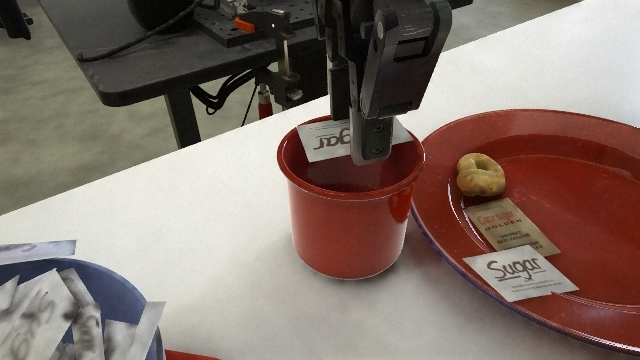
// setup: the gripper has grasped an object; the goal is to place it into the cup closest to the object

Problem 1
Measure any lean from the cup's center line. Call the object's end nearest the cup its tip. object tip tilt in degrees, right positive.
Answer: 3.8
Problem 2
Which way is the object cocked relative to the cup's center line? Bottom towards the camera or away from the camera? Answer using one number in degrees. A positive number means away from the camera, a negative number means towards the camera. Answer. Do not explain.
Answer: 0.8
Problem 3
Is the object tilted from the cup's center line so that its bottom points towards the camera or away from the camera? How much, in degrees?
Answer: away, 0.8°
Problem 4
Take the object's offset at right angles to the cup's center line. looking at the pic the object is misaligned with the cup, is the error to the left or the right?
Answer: to the left
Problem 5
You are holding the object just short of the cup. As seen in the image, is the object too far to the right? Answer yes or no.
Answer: No
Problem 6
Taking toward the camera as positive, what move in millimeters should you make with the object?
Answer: -4.6 mm
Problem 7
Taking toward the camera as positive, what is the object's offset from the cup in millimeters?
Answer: 4.6 mm
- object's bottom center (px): x=348, y=135
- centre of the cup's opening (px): x=350, y=149
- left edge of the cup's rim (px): x=283, y=147
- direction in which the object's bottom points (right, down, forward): [0.09, 0.78, 0.62]
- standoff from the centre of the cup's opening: 0.0126 m
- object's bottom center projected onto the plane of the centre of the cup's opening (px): x=348, y=153
